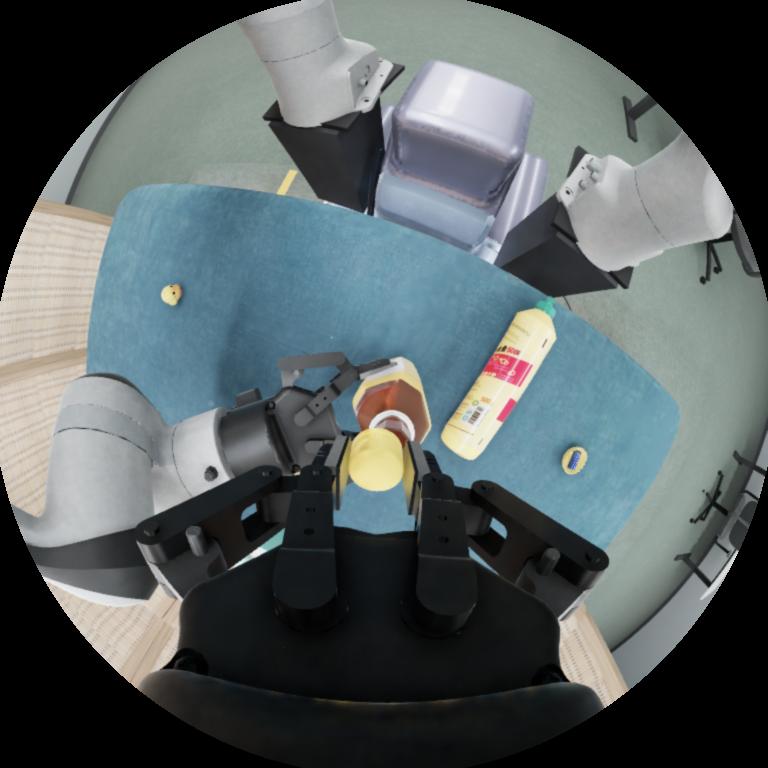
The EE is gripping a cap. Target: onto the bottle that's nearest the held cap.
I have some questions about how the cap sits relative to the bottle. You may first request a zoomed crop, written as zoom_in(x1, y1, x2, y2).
zoom_in(330, 410, 430, 510)
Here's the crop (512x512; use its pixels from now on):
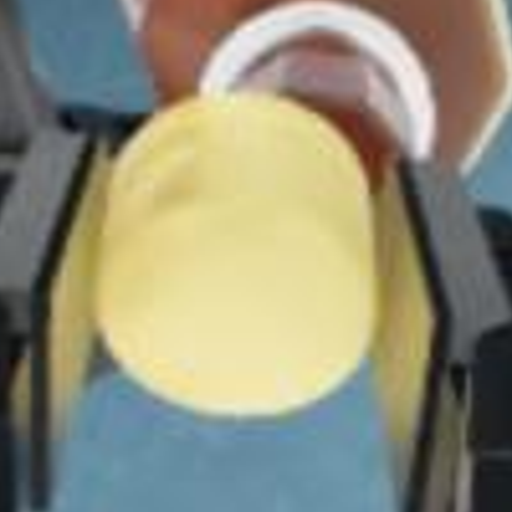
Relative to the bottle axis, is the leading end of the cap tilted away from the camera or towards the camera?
towards
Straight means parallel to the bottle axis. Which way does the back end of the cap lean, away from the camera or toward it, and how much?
Away from the camera, 10.5 degrees.
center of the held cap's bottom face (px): (244, 203)
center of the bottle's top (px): (310, 188)
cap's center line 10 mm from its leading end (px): (242, 259)
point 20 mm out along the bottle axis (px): (304, 271)
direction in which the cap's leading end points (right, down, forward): [0.00, -0.38, 0.92]
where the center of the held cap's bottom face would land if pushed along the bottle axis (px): (246, 188)
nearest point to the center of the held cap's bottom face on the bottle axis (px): (309, 203)
